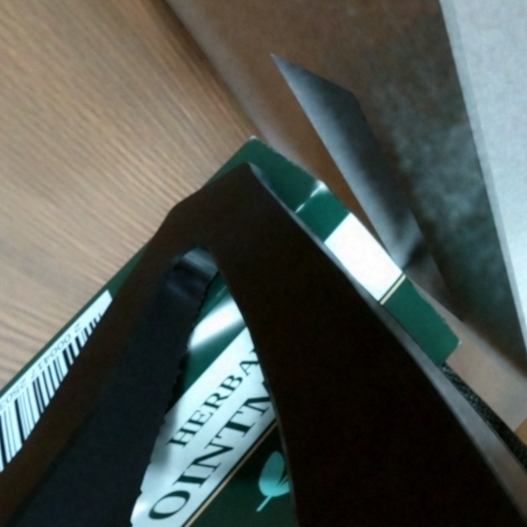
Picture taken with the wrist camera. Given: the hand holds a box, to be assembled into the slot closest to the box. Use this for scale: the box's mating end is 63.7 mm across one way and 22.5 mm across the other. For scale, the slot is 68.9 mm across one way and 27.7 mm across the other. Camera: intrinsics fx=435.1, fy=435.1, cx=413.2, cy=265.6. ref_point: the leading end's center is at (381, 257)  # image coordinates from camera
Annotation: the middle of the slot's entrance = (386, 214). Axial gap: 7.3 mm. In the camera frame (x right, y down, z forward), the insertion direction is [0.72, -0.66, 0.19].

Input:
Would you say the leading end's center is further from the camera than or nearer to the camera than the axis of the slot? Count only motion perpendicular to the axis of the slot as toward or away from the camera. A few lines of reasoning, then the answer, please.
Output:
Leading end at (381, 257), slot at (386, 214)
Gap along the axis ≈ 7.3 mm
Pushed straight in, it lands at (407, 234)
Its miss has a component of 3.2 px nearer to the camera
Scale that way ≈ 1.07 px/mm
Offset = 3.2 / 1.07 = 3.0 mm
=> Nearer
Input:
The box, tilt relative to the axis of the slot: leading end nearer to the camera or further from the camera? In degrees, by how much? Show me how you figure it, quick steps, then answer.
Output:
If it were straight, the box would be seen about 81° from end-on
It's seen about 85° from end-on
Its tail end leans 85 - 81 = 4° further from the camera, so its leading end points nearer to the camera
=> Nearer, 4°
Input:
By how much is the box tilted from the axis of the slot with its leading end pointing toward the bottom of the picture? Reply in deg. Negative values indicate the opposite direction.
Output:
-7
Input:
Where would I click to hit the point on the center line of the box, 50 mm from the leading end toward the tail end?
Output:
(209, 453)
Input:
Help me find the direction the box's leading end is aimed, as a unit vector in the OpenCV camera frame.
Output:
[0.65, -0.75, 0.13]
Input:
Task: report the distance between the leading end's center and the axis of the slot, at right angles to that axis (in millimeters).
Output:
6.7 mm
